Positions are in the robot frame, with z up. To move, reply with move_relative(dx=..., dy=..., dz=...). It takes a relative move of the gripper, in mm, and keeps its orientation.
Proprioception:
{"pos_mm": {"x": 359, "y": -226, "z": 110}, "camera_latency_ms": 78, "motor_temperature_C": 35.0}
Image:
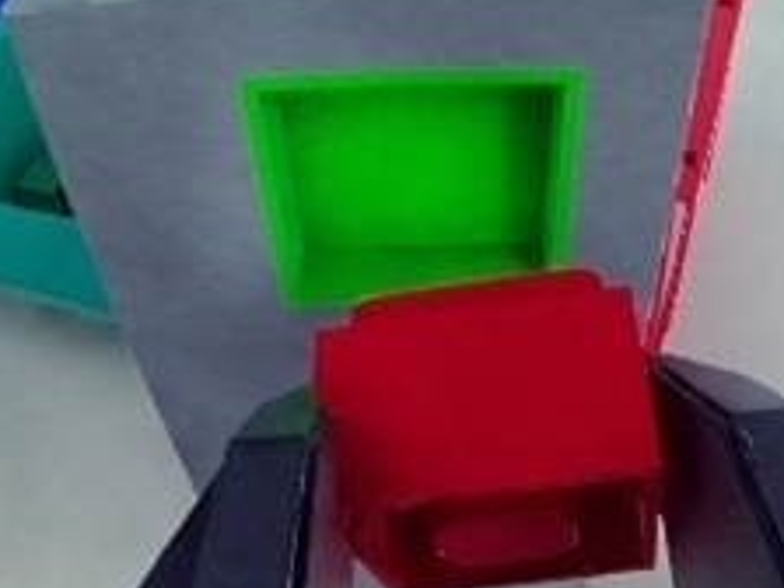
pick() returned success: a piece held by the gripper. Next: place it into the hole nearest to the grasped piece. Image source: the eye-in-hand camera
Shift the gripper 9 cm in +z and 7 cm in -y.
move_relative(dx=0, dy=-70, dz=90)
